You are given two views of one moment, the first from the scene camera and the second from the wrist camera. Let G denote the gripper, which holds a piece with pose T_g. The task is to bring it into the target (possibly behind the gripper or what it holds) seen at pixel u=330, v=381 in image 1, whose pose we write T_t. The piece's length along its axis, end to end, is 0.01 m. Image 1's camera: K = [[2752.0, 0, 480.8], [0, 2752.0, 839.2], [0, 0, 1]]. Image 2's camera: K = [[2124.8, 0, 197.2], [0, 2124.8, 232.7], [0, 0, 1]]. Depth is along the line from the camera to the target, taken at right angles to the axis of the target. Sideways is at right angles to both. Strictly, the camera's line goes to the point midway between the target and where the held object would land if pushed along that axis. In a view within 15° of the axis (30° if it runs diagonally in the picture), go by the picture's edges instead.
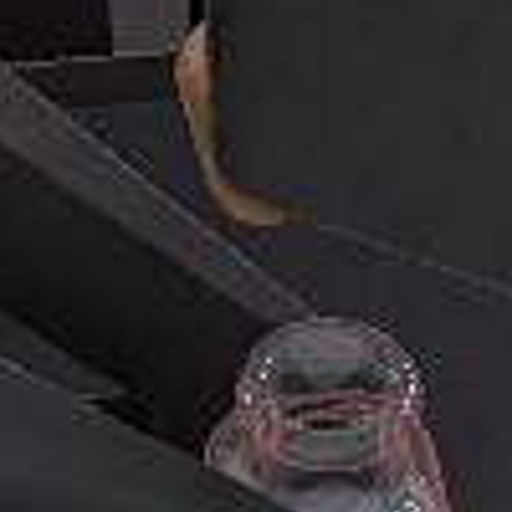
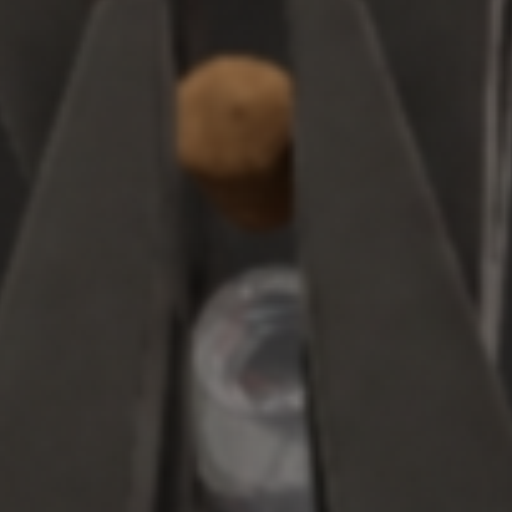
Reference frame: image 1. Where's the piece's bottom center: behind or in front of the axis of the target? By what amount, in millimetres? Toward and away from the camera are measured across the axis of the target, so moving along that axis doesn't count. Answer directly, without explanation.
behind, 2.1 mm

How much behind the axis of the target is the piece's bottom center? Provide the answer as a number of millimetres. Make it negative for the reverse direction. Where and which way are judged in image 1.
2.1

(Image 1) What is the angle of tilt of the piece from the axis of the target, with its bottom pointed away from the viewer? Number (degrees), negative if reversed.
-0.1
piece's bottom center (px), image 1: (263, 194)
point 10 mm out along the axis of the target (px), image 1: (327, 256)
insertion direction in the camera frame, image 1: [-0.03, 0.53, 0.85]
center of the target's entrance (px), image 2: (270, 337)
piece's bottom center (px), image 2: (265, 197)
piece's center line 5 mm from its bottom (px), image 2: (247, 156)
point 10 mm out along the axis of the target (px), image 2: (235, 268)
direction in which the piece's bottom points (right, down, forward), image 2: [0.23, 0.45, 0.86]
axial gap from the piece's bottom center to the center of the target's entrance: 12.6 mm
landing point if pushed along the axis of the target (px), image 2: (306, 289)
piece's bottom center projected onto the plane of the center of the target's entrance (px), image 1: (270, 355)
